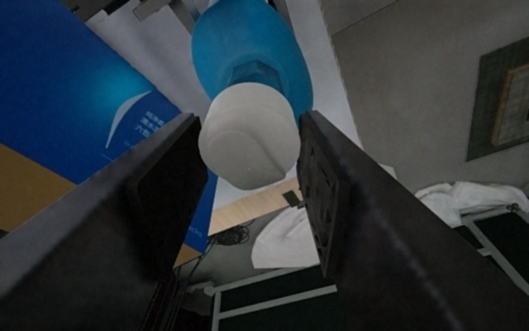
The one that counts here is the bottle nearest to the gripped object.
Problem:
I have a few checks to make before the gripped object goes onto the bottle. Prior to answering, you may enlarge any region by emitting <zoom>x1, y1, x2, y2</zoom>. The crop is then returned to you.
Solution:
<zoom>110, 30, 300, 220</zoom>
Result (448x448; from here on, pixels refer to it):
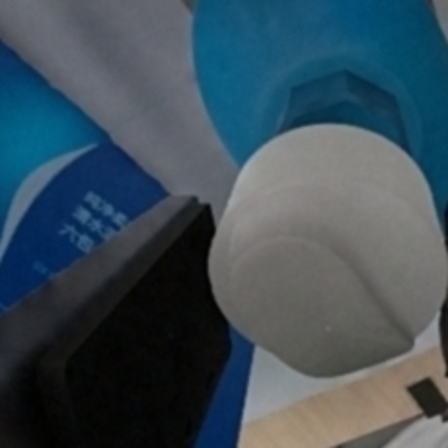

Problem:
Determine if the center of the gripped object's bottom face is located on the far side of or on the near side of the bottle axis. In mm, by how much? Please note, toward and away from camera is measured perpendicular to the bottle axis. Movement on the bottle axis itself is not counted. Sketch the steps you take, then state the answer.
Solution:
Leading end at [333, 222], bottle at [341, 169]
Gap along the axis ≈ 15.0 mm
Pushed straight on, it lands at [332, 180]
Its miss has a component of 10.3 px to the far side
Scale that way ≈ 5.32 px/mm
Offset = 10.3 / 5.32 = 1.9 mm
=> 1.9 mm to the far side

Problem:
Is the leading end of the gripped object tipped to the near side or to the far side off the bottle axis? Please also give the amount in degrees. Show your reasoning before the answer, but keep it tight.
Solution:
If it were straight, the gripped object would be seen about 30° from end-on
It's seen about 32° from end-on
Its rear end leans 32 - 30 = 2° to the far side, so its leading end points to the near side
=> 2 deg to the near side
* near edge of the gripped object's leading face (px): [328, 124]
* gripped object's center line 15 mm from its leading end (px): [330, 281]
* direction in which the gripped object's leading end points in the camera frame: [-0.01, -0.67, 0.75]
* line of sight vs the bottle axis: 24 deg
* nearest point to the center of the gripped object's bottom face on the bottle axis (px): [343, 211]
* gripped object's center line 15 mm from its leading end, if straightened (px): [334, 278]
